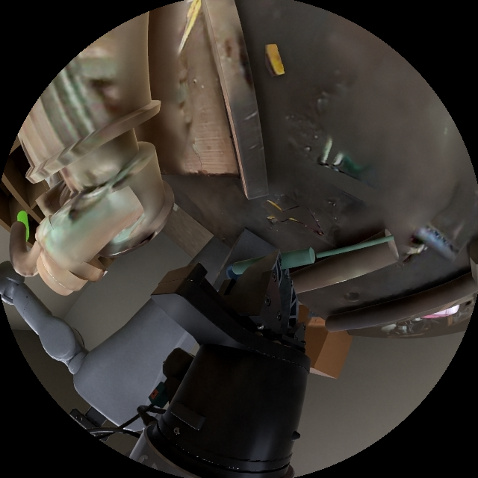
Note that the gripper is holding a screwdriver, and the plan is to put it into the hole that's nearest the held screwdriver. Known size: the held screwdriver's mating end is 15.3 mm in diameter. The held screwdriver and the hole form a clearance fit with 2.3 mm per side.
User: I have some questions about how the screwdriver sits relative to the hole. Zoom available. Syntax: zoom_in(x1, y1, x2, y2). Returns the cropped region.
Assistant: zoom_in(180, 230, 280, 330)
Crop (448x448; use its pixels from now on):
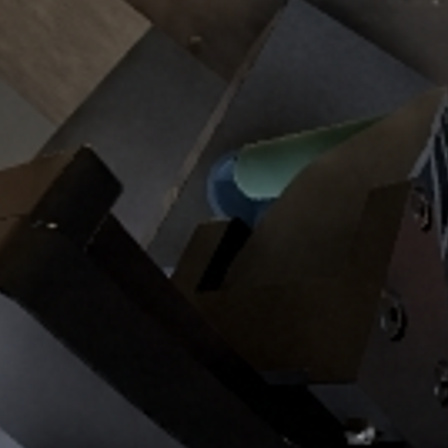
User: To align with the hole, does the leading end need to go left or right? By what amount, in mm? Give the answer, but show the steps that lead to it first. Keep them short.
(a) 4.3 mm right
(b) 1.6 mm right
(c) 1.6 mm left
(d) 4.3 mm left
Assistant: Leading end at (244, 173), hole at (250, 191)
Gap along the axis ≈ 7.8 mm
Pushed straight in, it lands at (235, 180)
Its miss has a component of 15.3 px left
Scale that way ≈ 3.57 px/mm
Offset = 15.3 / 3.57 = 4.3 mm
So: a
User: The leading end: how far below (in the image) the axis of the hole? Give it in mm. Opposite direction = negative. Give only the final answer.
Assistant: -2.4
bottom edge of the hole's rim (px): (250, 227)
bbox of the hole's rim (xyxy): [214, 155, 285, 227]
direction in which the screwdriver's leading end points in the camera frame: [-0.75, 0.23, 0.62]
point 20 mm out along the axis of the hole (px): (276, 170)
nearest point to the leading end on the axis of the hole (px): (259, 183)
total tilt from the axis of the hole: 30°
